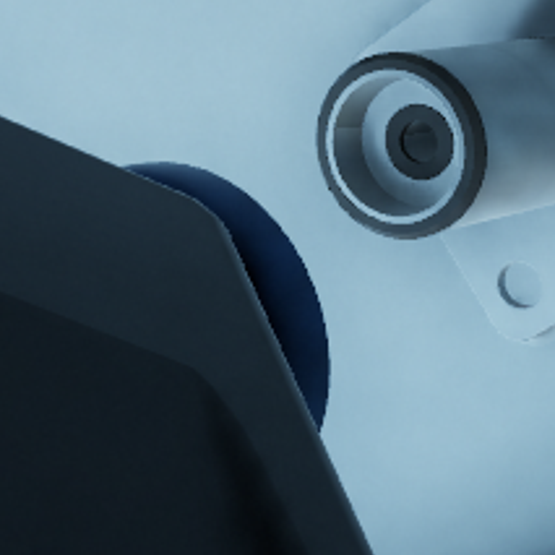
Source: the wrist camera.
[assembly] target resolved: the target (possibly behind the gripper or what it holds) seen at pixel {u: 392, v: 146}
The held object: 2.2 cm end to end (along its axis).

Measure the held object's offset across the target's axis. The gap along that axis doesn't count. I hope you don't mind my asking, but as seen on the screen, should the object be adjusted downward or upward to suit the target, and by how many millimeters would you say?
Upward, 5.7 mm
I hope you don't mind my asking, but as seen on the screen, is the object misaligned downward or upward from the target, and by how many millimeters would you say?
Downward, 5.7 mm
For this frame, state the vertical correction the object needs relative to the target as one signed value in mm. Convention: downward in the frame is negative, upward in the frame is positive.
+5.7 mm
